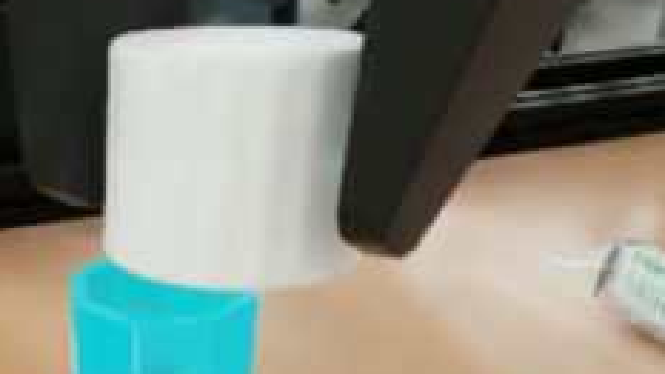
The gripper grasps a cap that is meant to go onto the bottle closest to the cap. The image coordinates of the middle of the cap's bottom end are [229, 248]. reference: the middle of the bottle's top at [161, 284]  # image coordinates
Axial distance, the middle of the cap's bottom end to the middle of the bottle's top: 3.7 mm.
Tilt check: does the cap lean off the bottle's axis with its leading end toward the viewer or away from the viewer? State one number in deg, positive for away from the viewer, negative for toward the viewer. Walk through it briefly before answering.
If it were straight, the cap would be seen about 68° from end-on
It's seen about 73° from end-on
Its back end leans 73 - 68 = 5° away from the viewer, so its leading end points toward the viewer
Final answer: -5
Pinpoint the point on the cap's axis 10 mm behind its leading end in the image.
[235, 138]
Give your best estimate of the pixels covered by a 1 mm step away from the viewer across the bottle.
4.5
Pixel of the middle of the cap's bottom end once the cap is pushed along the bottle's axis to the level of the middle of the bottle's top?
[227, 285]
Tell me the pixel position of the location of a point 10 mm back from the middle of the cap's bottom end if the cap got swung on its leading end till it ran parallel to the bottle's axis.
[235, 140]
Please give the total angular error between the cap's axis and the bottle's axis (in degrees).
5 deg
